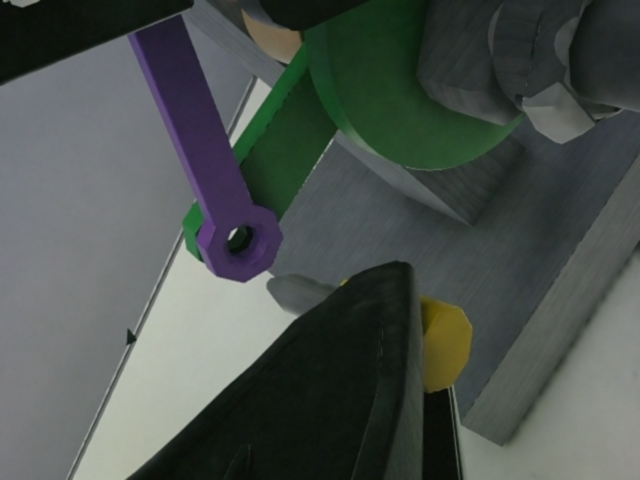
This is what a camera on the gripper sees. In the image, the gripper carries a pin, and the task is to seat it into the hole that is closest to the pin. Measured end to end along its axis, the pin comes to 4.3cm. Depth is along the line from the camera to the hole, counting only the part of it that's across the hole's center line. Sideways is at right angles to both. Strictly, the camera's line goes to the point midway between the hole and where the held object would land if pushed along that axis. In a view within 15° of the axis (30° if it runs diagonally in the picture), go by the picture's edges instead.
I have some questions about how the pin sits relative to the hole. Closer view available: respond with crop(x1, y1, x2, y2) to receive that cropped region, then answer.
crop(130, 120, 370, 360)
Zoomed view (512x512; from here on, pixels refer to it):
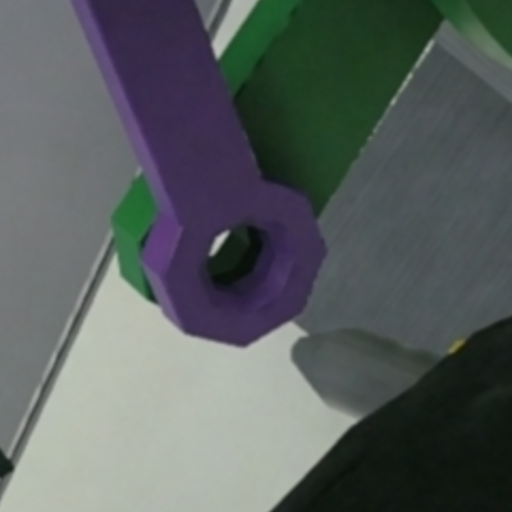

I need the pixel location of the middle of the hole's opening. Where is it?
(246, 264)

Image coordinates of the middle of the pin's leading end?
(300, 350)

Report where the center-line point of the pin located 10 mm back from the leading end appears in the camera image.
(373, 378)

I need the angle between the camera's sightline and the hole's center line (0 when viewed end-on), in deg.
34

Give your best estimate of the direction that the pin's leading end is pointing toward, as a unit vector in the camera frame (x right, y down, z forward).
[-0.67, -0.20, 0.72]

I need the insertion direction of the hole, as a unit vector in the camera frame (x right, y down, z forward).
[-0.53, -0.33, 0.78]

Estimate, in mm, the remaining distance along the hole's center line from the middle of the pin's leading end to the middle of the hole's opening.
24 mm

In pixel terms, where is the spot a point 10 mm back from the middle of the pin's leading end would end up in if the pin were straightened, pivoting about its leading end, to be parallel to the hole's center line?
(356, 394)

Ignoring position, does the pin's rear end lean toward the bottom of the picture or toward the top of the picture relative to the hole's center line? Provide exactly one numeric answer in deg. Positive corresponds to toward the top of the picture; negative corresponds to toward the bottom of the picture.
11

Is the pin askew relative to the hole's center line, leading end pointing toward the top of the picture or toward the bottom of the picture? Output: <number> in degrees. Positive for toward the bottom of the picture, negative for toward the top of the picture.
11

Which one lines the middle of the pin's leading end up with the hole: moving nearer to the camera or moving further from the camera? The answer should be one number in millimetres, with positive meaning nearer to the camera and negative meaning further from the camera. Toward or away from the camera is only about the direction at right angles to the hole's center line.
-5

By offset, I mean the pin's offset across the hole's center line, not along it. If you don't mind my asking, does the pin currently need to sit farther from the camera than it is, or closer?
farther

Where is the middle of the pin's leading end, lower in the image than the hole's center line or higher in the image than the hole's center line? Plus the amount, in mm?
3 mm lower

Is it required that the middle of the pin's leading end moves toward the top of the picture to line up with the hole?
Yes

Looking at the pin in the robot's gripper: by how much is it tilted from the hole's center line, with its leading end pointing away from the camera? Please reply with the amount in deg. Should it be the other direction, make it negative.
-4

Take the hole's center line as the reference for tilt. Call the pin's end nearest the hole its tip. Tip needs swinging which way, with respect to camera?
Away from the camera.
